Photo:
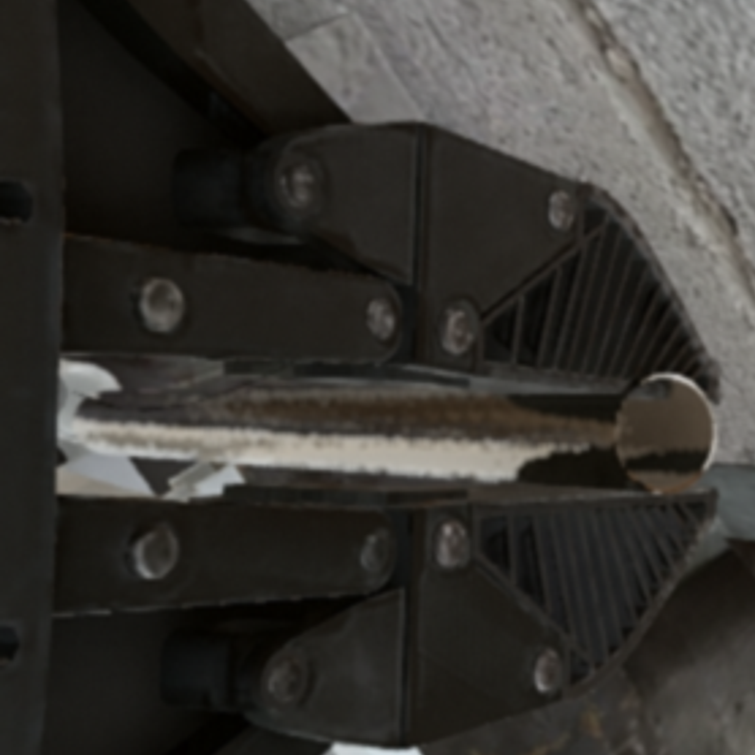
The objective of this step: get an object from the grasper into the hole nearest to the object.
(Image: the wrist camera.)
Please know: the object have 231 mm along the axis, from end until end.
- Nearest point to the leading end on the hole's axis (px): (136, 412)

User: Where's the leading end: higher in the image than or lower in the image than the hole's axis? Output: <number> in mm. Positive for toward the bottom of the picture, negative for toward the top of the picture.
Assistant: +3.4

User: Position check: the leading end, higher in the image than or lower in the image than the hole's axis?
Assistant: Lower

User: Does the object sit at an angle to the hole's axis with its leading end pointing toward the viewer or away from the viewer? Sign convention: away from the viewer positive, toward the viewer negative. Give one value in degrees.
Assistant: +9
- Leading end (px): (110, 422)
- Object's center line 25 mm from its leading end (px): (144, 423)
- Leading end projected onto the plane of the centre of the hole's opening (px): (55, 411)

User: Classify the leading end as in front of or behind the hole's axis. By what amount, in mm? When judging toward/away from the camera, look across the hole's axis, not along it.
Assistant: In front, 4.8 mm

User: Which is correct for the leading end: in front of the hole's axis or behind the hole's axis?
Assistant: In front

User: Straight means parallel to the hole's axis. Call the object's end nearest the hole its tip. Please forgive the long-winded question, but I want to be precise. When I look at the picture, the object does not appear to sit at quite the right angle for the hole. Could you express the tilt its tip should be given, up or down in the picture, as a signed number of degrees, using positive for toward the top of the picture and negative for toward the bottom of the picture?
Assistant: +3°
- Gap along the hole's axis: 29.4 mm
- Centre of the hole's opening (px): (80, 402)
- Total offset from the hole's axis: 5.9 mm
